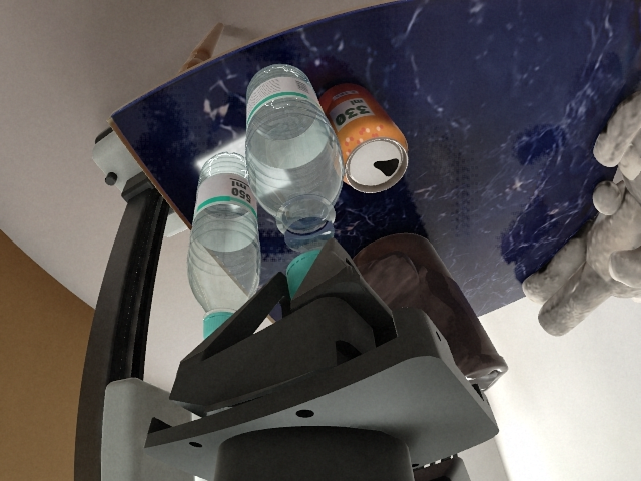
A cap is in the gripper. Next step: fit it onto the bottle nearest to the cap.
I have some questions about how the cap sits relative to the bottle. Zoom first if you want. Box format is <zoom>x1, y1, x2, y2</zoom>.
<zoom>220, 180, 360, 320</zoom>
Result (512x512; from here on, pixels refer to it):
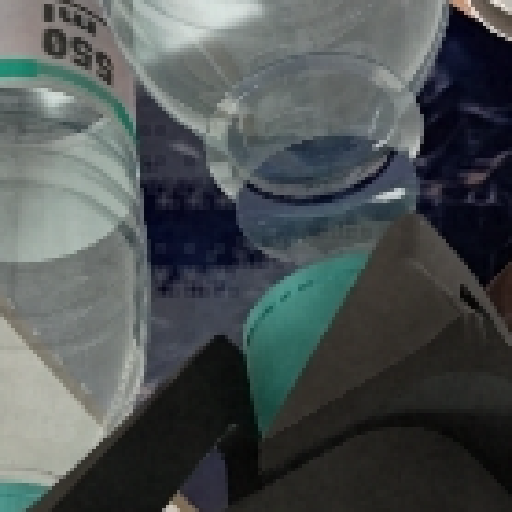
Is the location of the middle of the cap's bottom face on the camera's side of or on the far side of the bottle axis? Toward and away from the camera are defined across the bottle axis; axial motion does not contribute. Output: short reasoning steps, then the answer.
Leading end at (353, 327), bottle at (315, 144)
Gap along the axis ≈ 24.2 mm
Pushed straight on, it lands at (326, 204)
Its miss has a component of 61.9 px away from the camera
Scale that way ≈ 4.69 px/mm
Offset = 61.9 / 4.69 = 13.2 mm
Answer: far side
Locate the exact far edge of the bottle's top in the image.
(331, 217)
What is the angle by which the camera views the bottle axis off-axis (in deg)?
44
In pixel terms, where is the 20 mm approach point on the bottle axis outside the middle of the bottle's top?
(337, 244)
